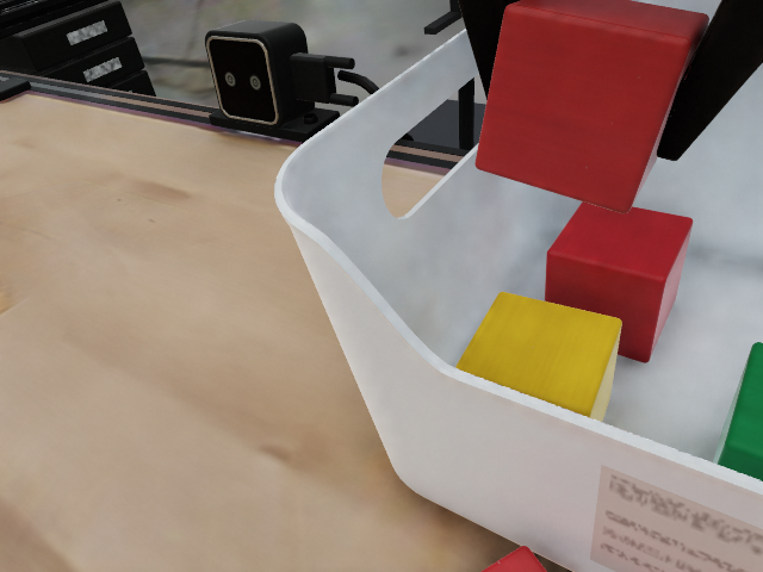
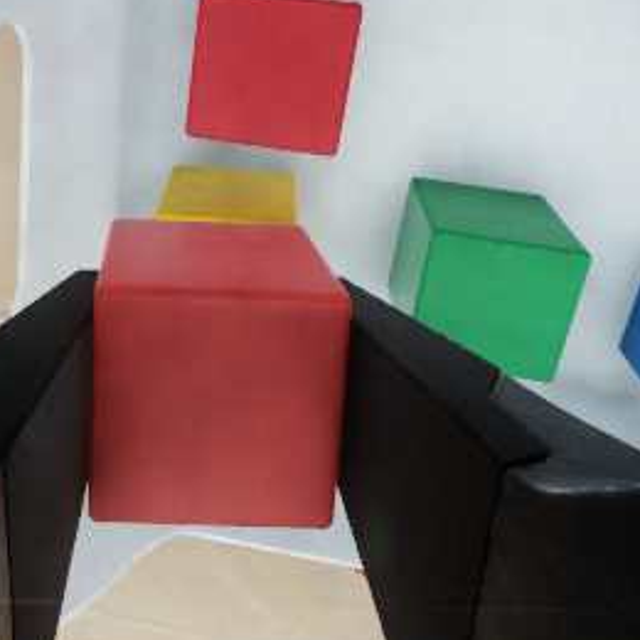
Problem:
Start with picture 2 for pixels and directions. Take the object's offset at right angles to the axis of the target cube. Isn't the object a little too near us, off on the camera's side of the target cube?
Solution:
Yes

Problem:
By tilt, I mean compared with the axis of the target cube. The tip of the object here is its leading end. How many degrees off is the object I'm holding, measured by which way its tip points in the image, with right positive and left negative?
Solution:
-8°

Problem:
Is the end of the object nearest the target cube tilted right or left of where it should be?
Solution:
left

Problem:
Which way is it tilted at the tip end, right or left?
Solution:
left

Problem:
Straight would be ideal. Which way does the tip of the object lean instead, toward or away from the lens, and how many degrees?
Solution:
Away from the lens, 11°

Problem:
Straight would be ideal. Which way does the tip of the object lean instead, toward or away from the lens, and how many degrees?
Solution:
Away from the lens, 11°
